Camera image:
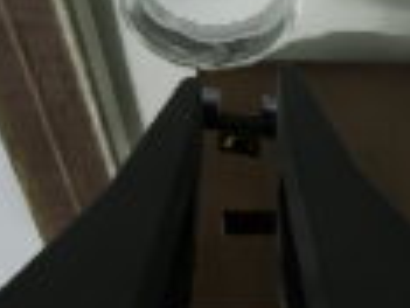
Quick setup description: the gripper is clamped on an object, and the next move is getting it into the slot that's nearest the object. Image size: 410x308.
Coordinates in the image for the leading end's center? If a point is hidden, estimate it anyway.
(239, 152)
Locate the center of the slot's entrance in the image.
(265, 223)
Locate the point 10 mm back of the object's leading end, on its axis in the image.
(239, 107)
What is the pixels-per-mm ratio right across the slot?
5.5
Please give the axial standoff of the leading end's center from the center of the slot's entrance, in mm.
19.6
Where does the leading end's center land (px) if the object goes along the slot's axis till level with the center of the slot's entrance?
(238, 231)
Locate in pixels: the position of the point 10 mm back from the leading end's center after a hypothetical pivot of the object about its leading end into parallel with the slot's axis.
(240, 107)
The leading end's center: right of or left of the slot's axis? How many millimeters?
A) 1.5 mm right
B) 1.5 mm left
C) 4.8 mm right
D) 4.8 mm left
D
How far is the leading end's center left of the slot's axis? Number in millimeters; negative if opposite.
4.8
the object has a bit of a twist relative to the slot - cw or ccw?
cw
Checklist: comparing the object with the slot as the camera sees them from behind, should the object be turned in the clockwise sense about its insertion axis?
No
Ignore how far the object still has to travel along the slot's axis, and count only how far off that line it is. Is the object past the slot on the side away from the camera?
No
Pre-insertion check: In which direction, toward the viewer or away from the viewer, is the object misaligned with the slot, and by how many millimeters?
Toward the viewer, 1.8 mm
